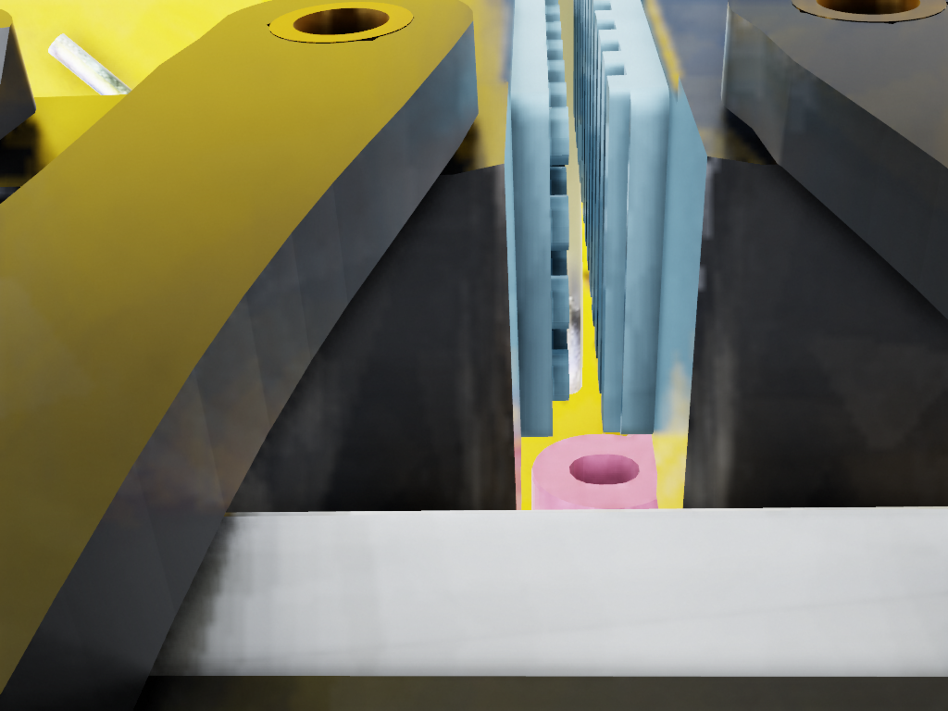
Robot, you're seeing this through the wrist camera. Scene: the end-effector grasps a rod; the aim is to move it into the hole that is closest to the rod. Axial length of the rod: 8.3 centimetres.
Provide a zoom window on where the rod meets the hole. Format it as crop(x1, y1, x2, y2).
crop(320, 120, 780, 580)
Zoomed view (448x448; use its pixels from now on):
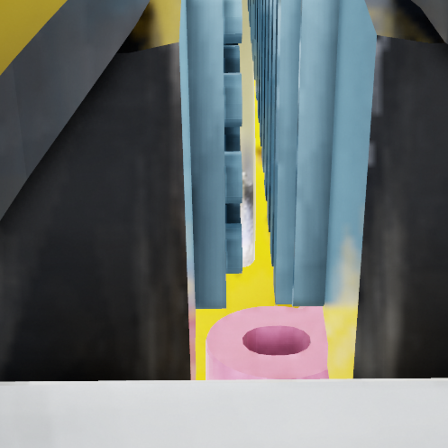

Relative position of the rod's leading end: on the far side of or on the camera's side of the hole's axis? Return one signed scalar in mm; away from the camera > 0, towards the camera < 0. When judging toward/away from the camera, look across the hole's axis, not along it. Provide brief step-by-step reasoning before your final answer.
Leading end at (241, 261), hole at (276, 340)
Gap along the axis ≈ 13.5 mm
Pushed straight in, it lands at (240, 352)
Its miss has a component of 13.0 px towards the camera
Scale that way ≈ 3.91 px/mm
Offset = 13.0 / 3.91 = 3.3 mm
Final answer: -3.3

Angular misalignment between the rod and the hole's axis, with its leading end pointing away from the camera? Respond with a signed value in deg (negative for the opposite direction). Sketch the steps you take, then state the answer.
If it were straight, the rod would be seen about 63° from end-on
It's seen about 56° from end-on
Its tail end leans 63 - 56 = 7° towards the camera, so its leading end points away from the camera
Final answer: +7
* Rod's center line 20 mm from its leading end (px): (243, 120)
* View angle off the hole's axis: 59 degrees
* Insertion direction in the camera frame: [0.03, 0.90, 0.43]
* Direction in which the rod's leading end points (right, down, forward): [0.04, 0.84, 0.54]
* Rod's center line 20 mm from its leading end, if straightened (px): (243, 111)
